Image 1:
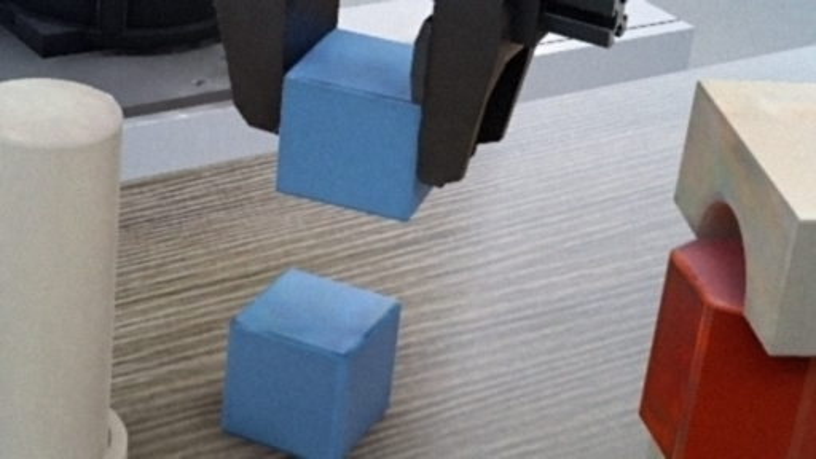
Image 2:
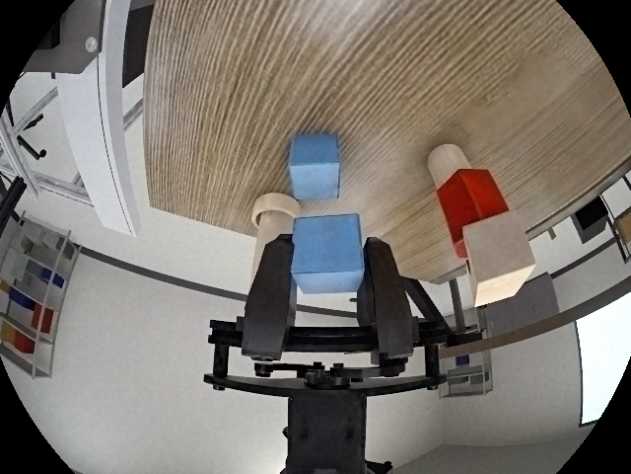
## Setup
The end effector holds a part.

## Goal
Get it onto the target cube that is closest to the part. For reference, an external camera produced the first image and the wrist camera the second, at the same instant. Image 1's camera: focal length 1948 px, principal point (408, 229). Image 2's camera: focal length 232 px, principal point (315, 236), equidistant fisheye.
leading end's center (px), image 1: (363, 180)
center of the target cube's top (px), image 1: (317, 310)
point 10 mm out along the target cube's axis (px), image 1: (321, 270)
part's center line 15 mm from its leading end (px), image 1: (370, 116)
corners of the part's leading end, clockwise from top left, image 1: (322, 138), (449, 168), (407, 225), (272, 192)
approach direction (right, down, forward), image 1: [-0.11, 0.88, 0.45]
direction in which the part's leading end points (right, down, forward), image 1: [-0.11, 0.88, 0.47]
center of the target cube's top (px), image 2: (315, 183)
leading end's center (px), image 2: (328, 232)
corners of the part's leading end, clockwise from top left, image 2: (292, 216), (359, 212), (358, 245), (304, 248)
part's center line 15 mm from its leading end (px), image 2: (329, 260)
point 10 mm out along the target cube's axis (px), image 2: (315, 195)
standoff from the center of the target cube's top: 34 mm
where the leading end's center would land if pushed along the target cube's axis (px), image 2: (328, 182)
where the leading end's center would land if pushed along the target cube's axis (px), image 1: (347, 319)

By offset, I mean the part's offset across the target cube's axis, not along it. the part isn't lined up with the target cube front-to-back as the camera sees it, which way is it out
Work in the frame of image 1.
forward, toward the camera

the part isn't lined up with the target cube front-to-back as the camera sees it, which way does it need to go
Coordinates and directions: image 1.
back, away from the camera

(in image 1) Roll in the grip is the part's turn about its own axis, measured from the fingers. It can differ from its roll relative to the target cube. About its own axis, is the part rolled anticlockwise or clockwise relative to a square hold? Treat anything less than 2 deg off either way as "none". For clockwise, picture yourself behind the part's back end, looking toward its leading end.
anticlockwise

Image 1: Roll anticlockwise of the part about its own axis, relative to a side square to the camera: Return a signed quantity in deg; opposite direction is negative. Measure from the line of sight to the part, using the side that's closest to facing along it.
-16

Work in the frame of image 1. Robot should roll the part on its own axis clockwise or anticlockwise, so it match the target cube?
clockwise

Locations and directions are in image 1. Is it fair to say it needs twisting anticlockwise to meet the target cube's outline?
No

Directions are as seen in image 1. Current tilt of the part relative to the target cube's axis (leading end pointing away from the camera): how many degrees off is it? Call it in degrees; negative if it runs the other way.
1
